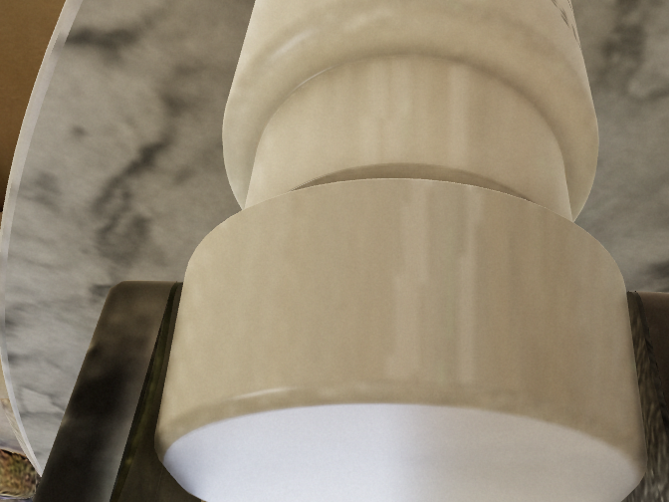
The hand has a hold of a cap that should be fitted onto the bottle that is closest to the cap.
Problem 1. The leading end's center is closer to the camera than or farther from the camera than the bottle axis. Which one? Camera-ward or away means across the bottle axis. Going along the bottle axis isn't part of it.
closer
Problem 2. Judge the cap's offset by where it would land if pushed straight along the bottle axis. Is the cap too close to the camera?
Yes.
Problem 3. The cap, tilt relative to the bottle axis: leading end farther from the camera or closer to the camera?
closer
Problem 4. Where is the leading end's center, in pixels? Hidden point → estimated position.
(405, 313)
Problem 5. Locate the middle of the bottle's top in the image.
(406, 300)
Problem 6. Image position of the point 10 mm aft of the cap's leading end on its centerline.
(402, 401)
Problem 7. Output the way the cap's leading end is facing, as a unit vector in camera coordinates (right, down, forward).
[0.03, -0.87, 0.49]
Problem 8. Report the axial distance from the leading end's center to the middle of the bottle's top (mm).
6.3
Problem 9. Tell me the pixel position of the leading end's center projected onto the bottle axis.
(405, 344)
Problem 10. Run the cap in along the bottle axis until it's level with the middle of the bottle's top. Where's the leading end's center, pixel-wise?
(406, 268)
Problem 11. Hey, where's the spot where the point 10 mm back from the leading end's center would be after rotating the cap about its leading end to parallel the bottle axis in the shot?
(402, 393)
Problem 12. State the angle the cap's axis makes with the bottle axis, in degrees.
10
